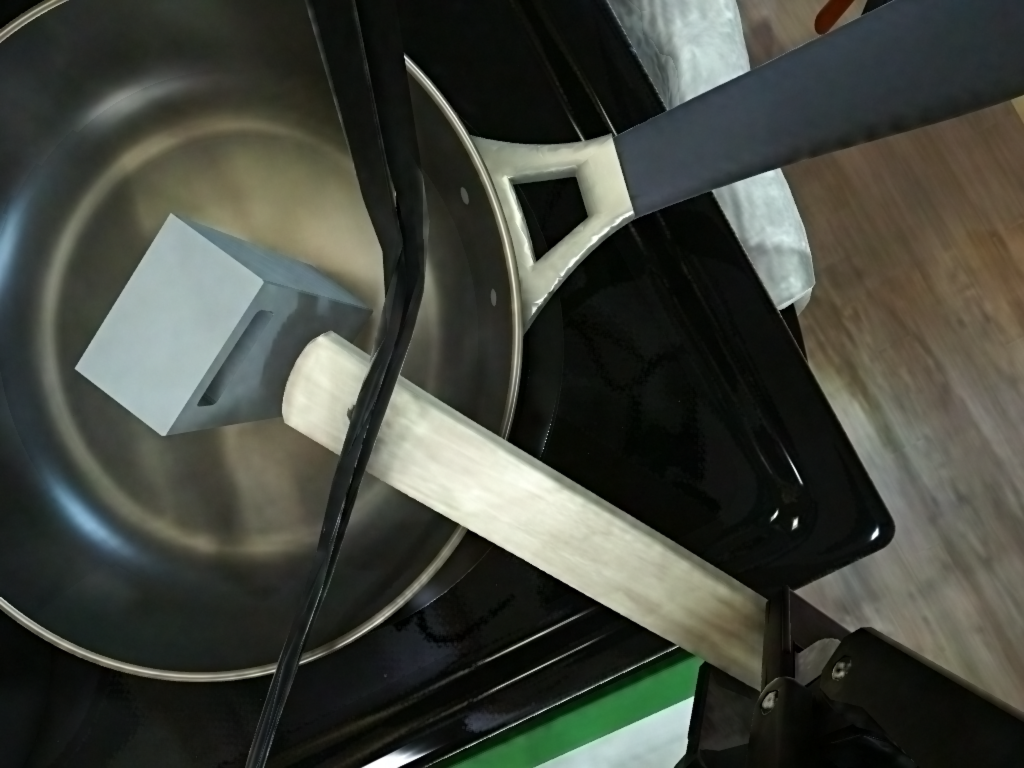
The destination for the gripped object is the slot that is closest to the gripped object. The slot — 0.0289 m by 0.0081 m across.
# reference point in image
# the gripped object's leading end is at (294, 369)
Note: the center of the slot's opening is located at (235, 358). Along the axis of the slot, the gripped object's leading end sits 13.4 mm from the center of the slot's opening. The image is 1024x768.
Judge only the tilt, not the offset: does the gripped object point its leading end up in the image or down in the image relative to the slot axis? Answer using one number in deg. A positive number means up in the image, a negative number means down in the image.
-5.8
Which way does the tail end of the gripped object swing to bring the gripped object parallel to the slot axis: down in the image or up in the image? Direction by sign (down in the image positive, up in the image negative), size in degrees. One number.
5.8
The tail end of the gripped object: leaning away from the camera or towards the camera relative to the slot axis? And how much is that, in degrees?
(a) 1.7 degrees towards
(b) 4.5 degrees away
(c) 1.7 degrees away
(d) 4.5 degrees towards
b
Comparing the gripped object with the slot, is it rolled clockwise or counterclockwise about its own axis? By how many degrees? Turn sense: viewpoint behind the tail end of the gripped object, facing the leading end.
Counterclockwise, 17.0 degrees
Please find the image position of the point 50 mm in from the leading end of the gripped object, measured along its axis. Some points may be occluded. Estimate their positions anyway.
(467, 472)
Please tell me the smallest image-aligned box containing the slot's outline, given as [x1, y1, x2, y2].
[194, 309, 275, 407]
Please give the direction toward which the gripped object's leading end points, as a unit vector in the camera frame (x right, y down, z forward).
[-0.86, -0.51, -0.01]
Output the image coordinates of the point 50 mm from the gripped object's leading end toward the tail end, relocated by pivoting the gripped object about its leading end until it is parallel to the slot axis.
(456, 489)
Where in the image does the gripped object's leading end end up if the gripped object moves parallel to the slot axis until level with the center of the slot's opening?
(253, 338)
